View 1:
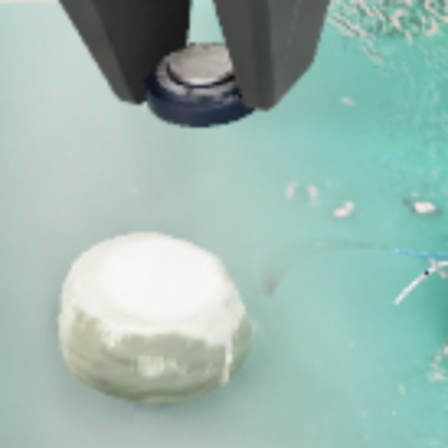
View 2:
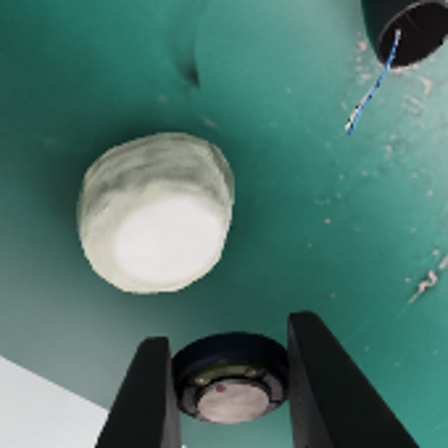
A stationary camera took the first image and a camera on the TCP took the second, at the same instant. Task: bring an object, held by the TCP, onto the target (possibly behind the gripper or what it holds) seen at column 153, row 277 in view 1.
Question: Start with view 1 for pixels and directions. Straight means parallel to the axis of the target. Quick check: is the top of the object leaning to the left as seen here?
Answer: Yes.

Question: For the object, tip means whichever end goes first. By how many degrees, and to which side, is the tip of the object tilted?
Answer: 9° to the right

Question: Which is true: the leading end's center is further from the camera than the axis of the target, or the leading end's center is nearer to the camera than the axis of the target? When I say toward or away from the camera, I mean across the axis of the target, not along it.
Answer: further

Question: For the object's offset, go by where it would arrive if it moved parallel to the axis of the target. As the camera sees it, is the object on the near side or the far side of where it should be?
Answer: the far side
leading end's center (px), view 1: (206, 94)
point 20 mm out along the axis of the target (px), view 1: (162, 161)
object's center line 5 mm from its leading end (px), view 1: (203, 61)
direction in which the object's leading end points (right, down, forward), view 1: [0.08, 0.82, 0.56]
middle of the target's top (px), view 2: (163, 247)
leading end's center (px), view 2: (230, 371)
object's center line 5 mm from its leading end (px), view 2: (233, 404)
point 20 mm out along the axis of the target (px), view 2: (189, 343)
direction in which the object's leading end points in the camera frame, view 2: [-0.06, -0.70, 0.72]
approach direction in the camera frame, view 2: [-0.22, -0.65, 0.73]
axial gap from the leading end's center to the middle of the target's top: 2.9 cm
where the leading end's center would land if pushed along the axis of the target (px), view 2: (183, 222)
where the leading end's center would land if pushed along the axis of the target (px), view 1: (190, 268)
